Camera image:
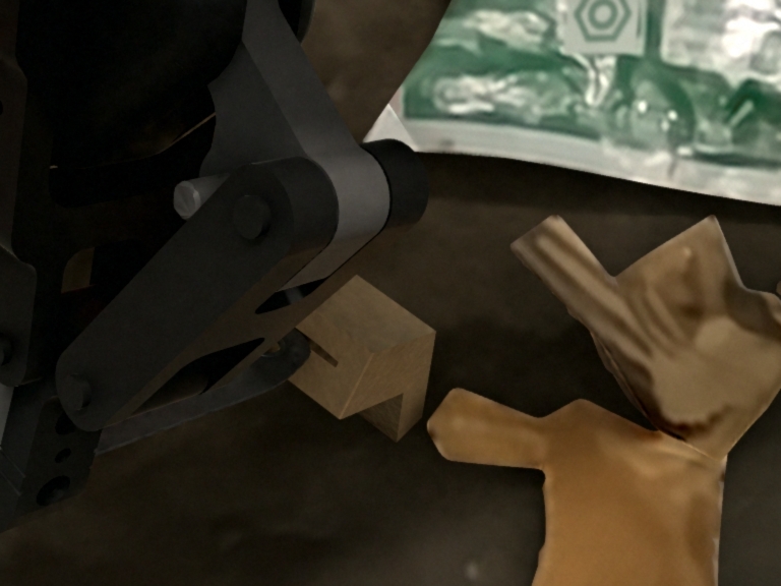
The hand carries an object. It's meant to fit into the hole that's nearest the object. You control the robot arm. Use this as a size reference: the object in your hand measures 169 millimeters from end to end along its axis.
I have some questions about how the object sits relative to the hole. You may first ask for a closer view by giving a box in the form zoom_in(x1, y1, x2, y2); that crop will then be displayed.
zoom_in(260, 260, 400, 400)
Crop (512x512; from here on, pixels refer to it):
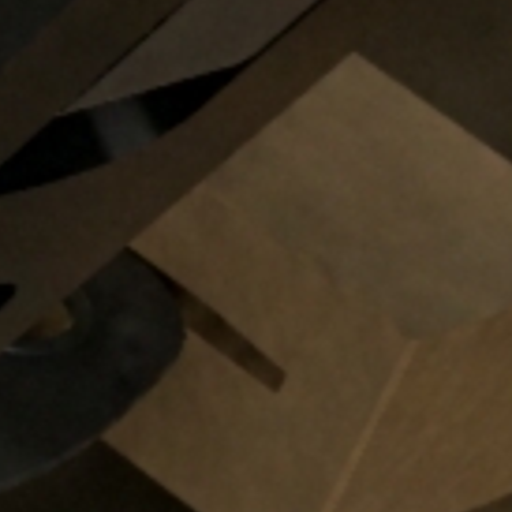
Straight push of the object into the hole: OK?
No. Swing the object's back end 12.2° closer to the camera, pivoting on its leading end. Move the object 1 mm down in the image and 2 mm farther from the camera. Then push it straight in.
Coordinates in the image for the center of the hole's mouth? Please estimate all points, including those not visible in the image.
[147, 279]
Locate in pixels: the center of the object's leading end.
[133, 261]
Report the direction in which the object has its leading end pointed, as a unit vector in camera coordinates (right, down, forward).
[0.64, -0.21, 0.74]
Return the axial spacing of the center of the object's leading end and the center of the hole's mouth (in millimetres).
3
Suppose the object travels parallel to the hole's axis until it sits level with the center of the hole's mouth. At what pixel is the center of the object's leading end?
[161, 253]
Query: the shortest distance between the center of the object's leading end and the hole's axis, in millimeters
2
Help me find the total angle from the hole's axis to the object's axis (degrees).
12.2
